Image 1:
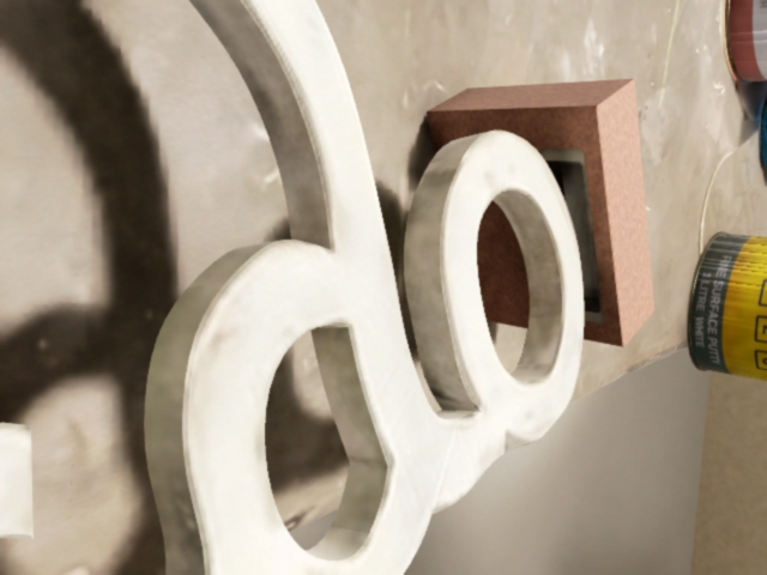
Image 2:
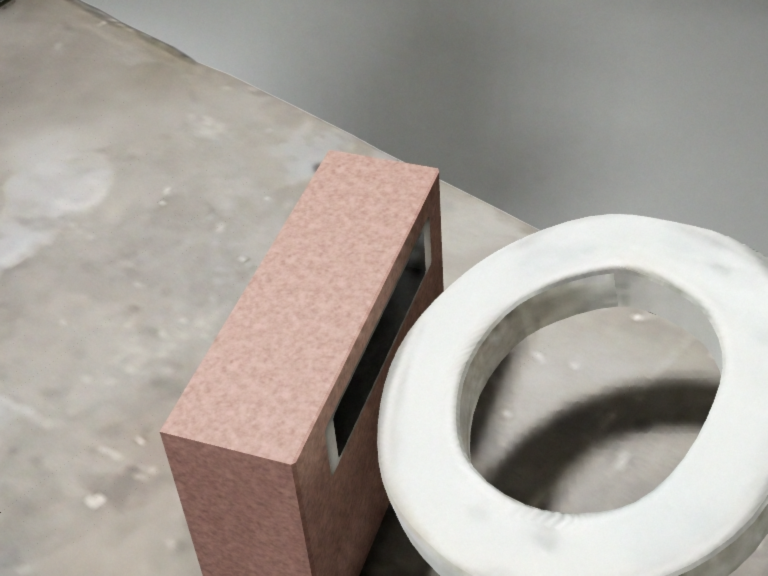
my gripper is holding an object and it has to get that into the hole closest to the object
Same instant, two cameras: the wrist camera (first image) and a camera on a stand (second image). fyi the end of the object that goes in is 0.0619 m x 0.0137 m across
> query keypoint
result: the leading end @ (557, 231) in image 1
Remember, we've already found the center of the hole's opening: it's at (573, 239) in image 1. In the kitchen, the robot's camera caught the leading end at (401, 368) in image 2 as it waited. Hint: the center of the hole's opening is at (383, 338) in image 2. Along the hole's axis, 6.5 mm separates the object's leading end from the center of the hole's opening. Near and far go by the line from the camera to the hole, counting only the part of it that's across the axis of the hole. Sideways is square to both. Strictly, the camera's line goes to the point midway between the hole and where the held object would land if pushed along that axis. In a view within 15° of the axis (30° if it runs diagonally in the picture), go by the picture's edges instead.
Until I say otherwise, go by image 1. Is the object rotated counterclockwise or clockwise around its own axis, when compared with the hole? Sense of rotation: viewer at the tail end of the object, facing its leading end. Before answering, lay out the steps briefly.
Across its leading end, its midline runs from (550, 203) to (565, 259)
Matched to the hole, that would run from (555, 202) to (560, 259)
So it's rolled about 10° counterclockwise
Answer: Counterclockwise

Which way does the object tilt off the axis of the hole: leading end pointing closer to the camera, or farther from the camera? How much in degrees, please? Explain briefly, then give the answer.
Leading end at (557, 231)
50 mm back along its center line: (496, 285)
If it were straight, that would be at (484, 297)
The difference has a component of 16.1 px closer to the camera
At about 2.15 px/mm, that's 16.1 / 2.15 = 7.5 mm
Its tail end leans asin(7.5 / 50) = 9° that way, so its leading end points farther from the camera
Answer: 9° farther

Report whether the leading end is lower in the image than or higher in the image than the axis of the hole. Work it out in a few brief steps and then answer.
Leading end at (557, 231), hole at (573, 239)
Gap along the axis ≈ 6.5 mm
Pushed straight in, it lands at (566, 224)
Its miss has a component of 16.3 px up in the image
Scale that way ≈ 2.68 px/mm
Offset = 16.3 / 2.68 = 6.1 mm
Answer: Higher
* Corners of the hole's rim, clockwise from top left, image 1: (545, 160), (581, 161), (600, 313), (566, 307)
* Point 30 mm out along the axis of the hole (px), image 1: (533, 277)
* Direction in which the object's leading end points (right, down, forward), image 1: [0.56, -0.40, 0.72]
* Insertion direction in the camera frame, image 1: [0.63, -0.48, 0.61]
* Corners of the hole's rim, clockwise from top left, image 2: (423, 229), (425, 271), (338, 459), (332, 417)
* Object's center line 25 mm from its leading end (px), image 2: (501, 392)
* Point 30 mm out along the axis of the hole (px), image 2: (507, 364)
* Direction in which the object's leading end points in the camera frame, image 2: [-0.89, -0.18, 0.42]
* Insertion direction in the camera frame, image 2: [-0.94, -0.19, 0.28]
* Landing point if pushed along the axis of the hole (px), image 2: (375, 363)

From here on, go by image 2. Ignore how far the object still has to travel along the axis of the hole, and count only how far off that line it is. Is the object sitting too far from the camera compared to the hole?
No
